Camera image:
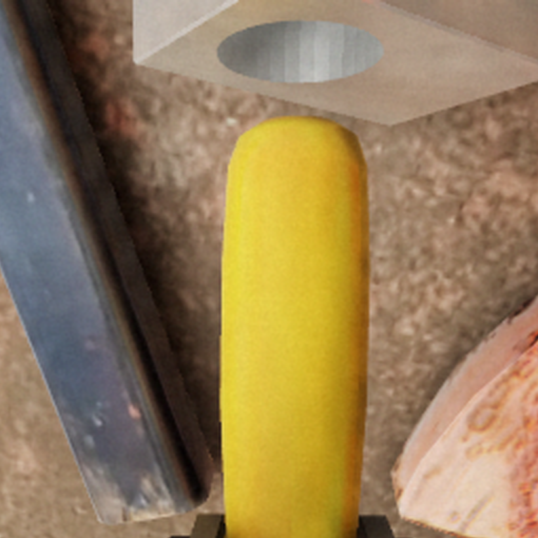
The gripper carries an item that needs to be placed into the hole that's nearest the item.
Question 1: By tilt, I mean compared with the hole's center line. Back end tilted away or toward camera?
away

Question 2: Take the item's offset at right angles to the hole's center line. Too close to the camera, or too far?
Too far.
